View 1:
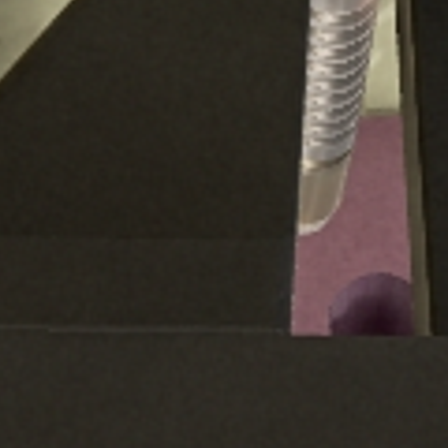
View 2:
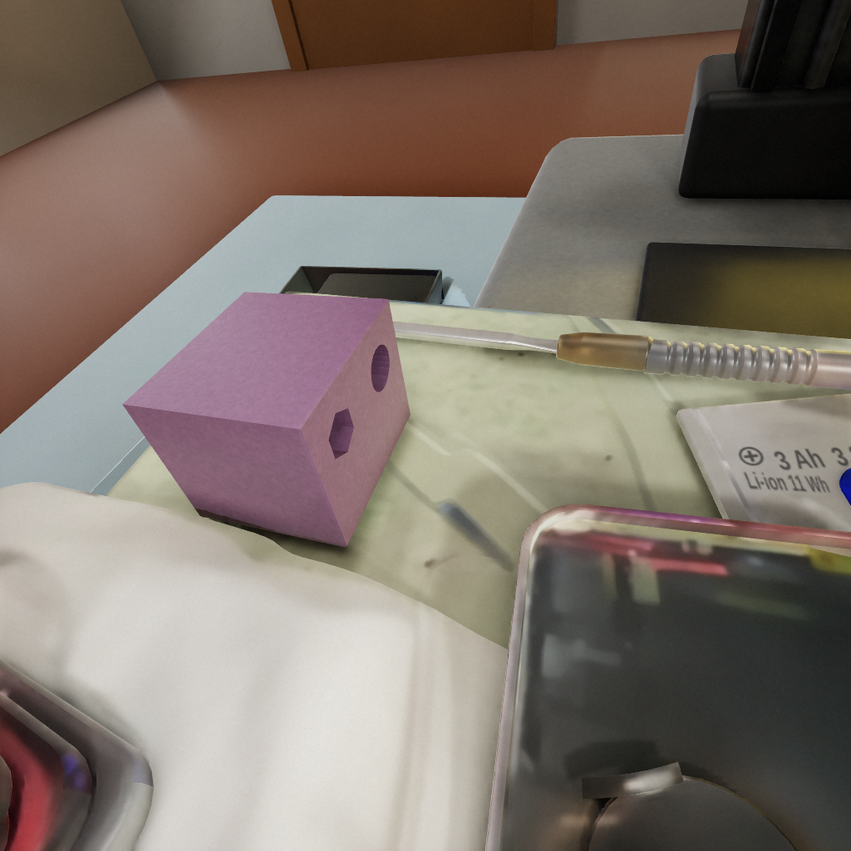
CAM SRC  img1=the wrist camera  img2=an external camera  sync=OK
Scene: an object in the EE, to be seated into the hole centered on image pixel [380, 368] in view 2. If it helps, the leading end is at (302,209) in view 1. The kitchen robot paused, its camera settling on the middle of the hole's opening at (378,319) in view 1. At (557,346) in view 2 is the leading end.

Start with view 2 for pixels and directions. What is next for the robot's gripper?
Shift the object 9 mm toward the bottom of the picture and 7 mm nearer to the camera. Then push it straight in.
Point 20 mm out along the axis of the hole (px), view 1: (391,258)
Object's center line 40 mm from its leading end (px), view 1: (327,40)
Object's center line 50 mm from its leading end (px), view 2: (802,364)
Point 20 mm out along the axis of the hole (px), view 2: (456,375)
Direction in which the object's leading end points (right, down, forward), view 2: [-0.94, -0.12, 0.31]
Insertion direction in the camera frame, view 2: [-0.95, -0.12, 0.30]
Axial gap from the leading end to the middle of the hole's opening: 42 mm
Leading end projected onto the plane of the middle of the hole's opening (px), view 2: (393,334)
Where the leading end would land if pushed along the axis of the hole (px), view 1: (286,344)
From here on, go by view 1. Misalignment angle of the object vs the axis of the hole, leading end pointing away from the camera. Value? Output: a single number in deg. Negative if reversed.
0
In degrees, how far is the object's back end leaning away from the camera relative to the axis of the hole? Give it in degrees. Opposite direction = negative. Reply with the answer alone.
0
